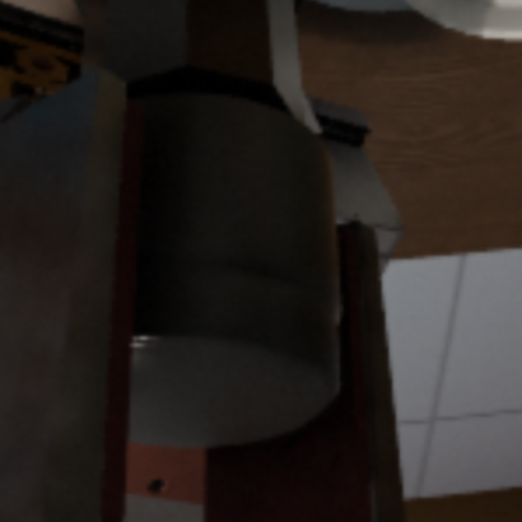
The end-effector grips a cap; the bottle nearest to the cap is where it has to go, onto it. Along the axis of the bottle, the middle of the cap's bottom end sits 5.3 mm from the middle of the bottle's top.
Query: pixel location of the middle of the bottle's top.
(192, 138)

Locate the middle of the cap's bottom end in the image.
(191, 175)

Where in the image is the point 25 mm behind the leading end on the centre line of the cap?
(187, 383)

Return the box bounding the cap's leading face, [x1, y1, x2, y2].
[50, 92, 332, 243]

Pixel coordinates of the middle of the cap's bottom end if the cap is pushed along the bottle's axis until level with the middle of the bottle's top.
(190, 137)

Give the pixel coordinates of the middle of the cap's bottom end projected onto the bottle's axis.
(192, 176)

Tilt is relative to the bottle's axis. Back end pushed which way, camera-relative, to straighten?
Toward the camera.

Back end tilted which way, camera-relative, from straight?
Away from the camera.

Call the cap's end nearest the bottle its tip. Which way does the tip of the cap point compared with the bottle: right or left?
Right

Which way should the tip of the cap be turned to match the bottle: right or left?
Left
